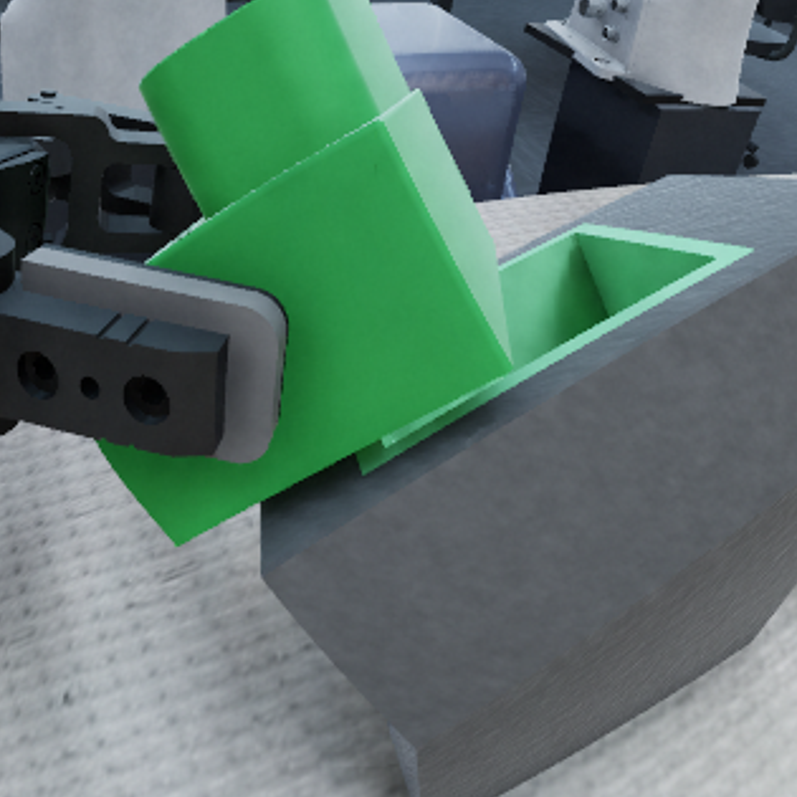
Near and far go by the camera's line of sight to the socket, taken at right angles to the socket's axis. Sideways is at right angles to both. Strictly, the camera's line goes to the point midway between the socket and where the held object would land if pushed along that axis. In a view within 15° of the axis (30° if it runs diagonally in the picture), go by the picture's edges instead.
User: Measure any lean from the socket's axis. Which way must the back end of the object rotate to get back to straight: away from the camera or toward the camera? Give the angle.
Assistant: Away from the camera, 4°

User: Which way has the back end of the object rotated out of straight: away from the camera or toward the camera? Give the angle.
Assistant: Toward the camera, 4°

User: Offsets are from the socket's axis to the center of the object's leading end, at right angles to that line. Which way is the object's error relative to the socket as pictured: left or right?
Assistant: Left

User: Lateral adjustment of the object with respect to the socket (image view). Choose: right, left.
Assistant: Right

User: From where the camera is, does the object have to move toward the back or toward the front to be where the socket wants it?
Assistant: back

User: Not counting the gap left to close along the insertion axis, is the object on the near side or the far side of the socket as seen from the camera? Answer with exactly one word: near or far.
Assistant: near

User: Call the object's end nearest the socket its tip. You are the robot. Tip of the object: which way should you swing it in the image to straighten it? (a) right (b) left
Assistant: b

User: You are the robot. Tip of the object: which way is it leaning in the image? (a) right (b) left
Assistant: a
